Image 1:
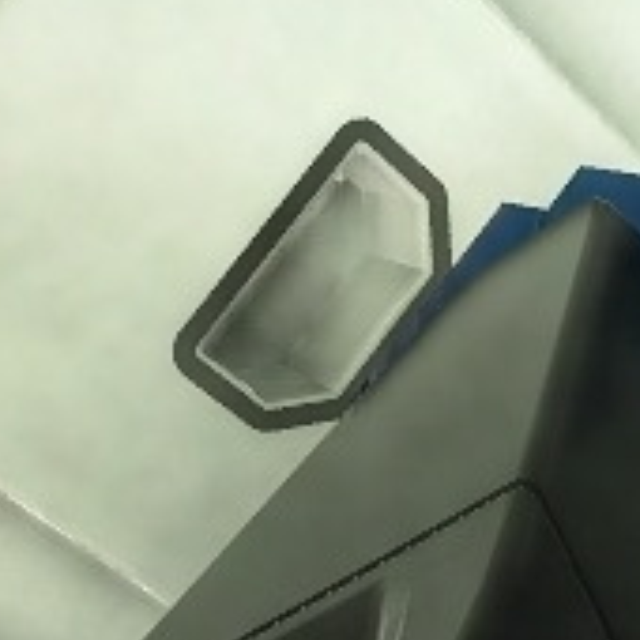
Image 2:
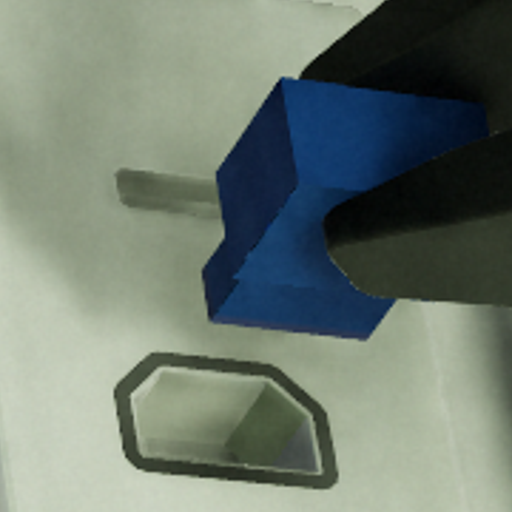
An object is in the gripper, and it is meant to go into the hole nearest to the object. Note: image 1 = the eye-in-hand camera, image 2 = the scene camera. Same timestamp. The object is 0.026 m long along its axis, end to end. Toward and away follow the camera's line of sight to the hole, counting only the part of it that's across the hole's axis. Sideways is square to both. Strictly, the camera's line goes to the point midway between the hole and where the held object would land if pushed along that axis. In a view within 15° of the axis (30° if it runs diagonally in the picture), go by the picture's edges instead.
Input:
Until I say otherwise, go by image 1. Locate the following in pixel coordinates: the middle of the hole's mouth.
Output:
(332, 290)
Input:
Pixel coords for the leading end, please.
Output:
(469, 337)
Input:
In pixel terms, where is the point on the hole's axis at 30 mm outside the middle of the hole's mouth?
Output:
(526, 360)
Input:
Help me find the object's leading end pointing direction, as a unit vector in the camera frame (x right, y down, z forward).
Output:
[-0.49, -0.15, 0.86]
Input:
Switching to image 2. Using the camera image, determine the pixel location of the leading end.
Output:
(282, 297)
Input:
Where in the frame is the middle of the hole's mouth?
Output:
(223, 418)
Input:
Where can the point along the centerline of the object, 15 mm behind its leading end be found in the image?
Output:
(345, 209)
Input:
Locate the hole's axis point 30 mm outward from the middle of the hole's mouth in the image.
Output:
(345, 245)
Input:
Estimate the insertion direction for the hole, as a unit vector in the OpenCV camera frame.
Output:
[-0.39, 0.59, 0.71]
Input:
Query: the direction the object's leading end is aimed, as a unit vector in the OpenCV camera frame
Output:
[-0.39, 0.58, 0.72]
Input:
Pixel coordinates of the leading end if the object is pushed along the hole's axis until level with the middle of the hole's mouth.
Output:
(212, 398)
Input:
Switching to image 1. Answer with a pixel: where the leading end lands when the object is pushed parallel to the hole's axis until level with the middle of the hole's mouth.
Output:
(362, 299)
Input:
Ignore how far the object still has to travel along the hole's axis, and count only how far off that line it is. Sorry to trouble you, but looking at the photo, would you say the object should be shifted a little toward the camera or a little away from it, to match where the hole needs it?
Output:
toward
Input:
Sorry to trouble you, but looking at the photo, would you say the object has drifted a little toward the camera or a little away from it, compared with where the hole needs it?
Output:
away
